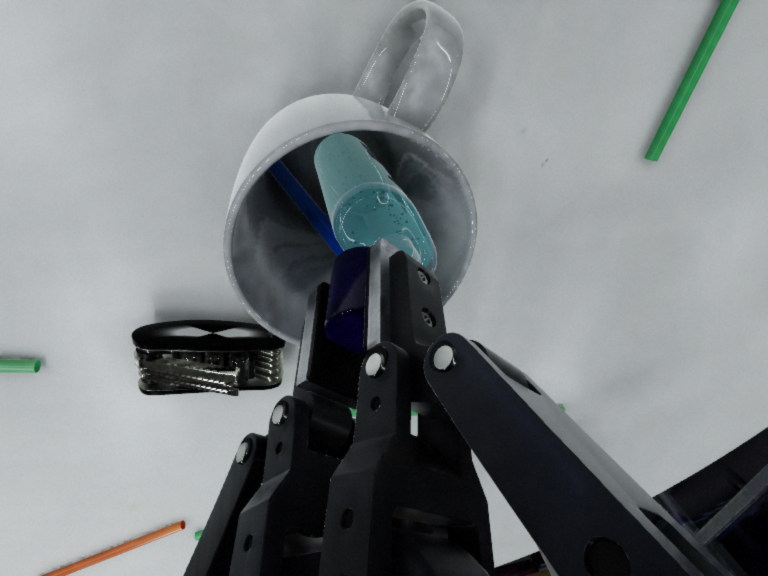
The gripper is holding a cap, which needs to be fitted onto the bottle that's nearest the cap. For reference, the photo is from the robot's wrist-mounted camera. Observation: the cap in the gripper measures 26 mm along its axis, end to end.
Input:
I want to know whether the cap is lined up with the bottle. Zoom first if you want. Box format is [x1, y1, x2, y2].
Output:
[280, 180, 460, 360]
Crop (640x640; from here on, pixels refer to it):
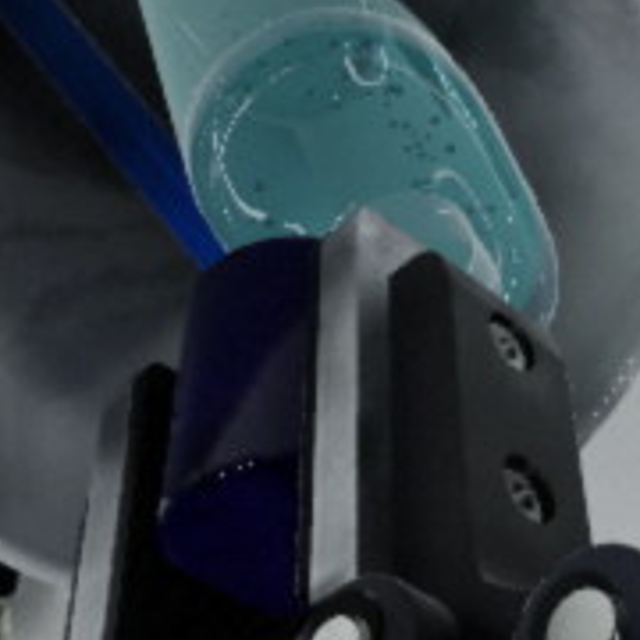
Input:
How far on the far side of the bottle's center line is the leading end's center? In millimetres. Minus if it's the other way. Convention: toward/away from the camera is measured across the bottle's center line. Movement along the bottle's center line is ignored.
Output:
-4.1
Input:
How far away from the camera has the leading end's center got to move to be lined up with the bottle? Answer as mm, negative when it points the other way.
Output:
4.1
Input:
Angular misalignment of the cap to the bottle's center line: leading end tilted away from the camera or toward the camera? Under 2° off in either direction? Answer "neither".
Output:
Toward
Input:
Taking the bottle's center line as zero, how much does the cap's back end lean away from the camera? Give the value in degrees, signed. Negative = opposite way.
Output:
9
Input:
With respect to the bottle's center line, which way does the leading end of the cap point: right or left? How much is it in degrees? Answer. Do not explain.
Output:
Right, 16°
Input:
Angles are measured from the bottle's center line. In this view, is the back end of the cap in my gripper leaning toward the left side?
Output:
Yes
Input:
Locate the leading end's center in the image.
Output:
[303, 320]
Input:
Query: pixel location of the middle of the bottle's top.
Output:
[401, 260]
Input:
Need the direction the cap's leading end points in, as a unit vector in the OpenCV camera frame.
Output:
[0.00, -0.75, 0.67]
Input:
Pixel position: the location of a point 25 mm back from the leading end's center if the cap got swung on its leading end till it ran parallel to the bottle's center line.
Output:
[358, 478]
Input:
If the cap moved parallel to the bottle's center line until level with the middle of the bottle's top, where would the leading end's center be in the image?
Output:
[286, 271]
